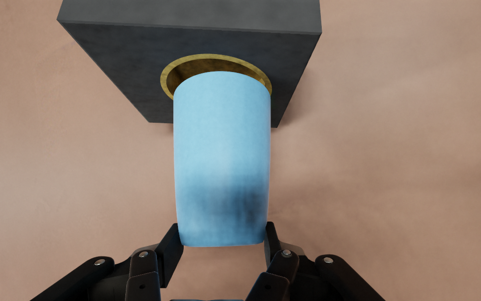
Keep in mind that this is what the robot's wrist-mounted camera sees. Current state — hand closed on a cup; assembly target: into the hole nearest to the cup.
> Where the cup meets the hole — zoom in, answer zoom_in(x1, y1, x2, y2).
zoom_in(110, 10, 380, 280)
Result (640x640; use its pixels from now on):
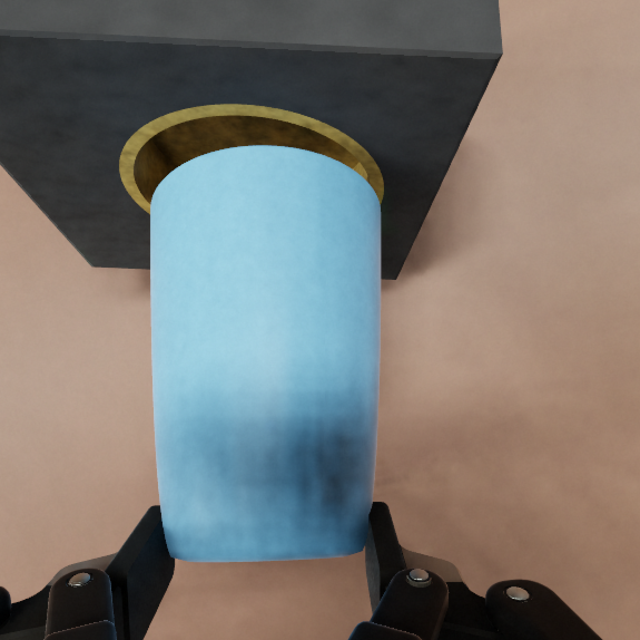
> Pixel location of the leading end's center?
(267, 220)
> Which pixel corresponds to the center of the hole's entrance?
(254, 193)
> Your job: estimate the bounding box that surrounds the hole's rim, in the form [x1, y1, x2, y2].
[133, 115, 370, 244]
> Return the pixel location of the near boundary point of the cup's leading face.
(274, 143)
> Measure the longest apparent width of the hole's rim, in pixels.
238 px
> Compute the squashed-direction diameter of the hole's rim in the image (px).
127 px
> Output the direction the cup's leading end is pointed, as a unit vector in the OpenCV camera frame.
[-0.03, -0.93, 0.36]
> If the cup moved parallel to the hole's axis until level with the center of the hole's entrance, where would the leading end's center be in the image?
(269, 194)
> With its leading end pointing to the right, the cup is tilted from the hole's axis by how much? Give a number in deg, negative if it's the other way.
-3
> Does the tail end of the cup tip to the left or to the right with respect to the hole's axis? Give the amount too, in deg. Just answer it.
Right, 3°
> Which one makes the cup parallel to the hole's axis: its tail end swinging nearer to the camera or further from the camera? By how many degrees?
Further, 5°
